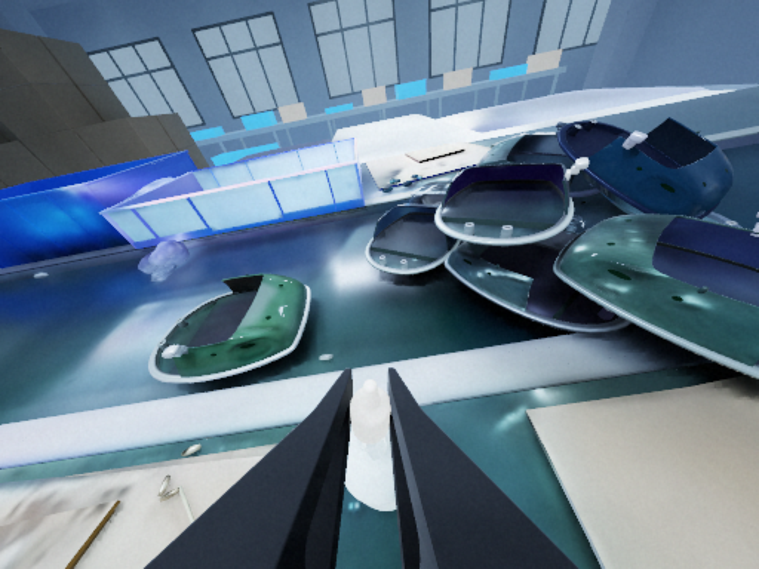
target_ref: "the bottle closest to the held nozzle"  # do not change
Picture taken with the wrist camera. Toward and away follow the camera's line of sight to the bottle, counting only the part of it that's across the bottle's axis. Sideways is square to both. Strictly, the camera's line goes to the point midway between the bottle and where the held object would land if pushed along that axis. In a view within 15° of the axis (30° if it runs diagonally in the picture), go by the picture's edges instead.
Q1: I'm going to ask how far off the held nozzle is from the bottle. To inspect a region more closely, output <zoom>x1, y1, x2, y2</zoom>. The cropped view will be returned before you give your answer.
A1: <zoom>310, 350, 460, 500</zoom>
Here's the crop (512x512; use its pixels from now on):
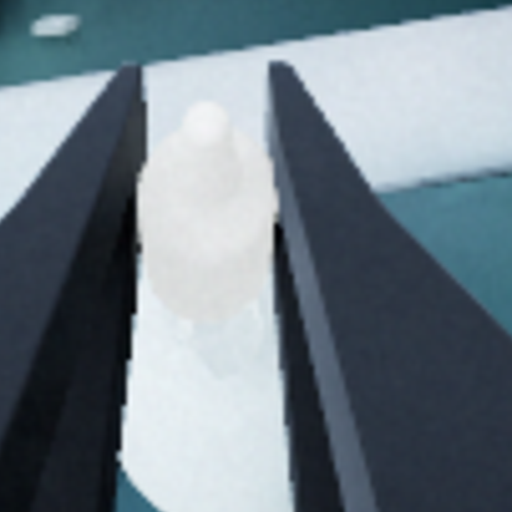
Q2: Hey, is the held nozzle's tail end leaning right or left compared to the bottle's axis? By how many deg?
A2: right, 8°
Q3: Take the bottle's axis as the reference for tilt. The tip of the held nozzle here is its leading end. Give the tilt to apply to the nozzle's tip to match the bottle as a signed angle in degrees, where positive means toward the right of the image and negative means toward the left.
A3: +8°
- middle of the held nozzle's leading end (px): (208, 246)
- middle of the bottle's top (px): (203, 296)
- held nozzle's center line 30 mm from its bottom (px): (199, 142)
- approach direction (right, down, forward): [0.15, 0.75, 0.65]
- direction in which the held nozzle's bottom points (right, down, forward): [0.00, 0.76, 0.65]
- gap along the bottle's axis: 17.8 mm
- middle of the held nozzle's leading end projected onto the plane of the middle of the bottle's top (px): (229, 288)
